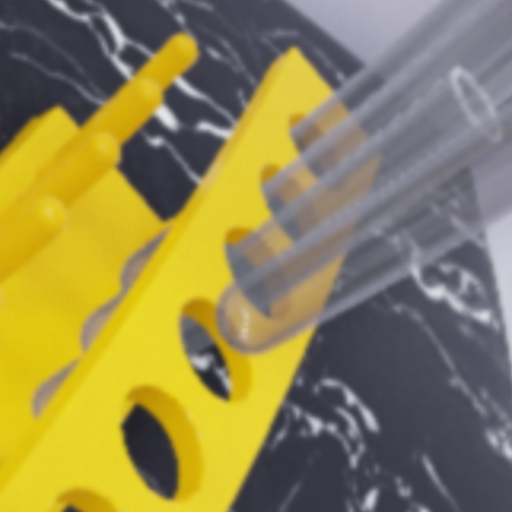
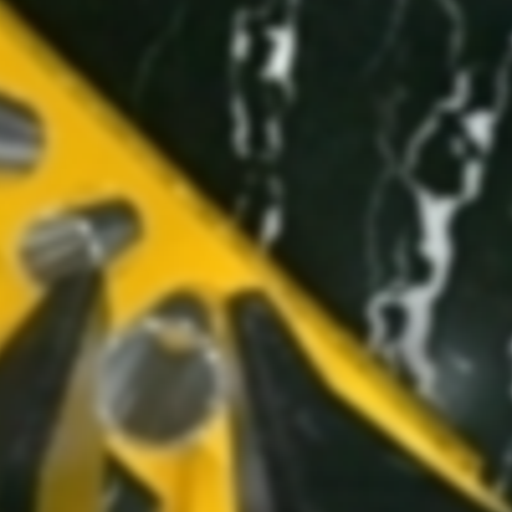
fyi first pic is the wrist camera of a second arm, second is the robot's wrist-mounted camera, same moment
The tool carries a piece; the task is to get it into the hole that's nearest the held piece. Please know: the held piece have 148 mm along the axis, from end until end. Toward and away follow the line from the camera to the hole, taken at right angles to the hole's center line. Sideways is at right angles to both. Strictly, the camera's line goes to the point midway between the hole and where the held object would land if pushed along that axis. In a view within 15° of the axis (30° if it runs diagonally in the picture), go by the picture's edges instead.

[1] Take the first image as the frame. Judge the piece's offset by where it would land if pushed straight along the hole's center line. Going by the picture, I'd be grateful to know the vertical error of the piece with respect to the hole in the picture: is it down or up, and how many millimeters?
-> Up, 2.3 mm
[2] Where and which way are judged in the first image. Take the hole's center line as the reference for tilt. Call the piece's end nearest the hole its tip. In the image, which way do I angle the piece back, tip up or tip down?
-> Tip down
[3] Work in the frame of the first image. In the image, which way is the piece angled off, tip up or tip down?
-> Tip up
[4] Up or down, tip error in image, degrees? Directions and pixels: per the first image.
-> Up 4°
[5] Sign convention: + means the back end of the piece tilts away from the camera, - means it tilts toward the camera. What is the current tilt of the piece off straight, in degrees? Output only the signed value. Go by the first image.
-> +3
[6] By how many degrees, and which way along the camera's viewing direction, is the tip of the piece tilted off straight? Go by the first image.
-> 3° toward the camera
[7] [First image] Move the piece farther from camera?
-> No
